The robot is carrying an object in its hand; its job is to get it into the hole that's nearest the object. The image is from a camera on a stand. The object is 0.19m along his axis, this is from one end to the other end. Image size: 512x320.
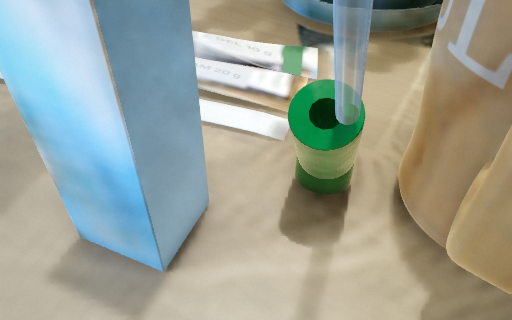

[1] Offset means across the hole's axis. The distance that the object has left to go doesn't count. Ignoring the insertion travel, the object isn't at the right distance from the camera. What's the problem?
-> It's too close to the camera.

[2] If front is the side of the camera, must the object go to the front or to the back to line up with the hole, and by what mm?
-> To the back, 1.6 mm.

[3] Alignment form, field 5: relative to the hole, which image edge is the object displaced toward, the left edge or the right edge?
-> Right edge

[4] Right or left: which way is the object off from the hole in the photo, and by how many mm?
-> Right, 7.2 mm
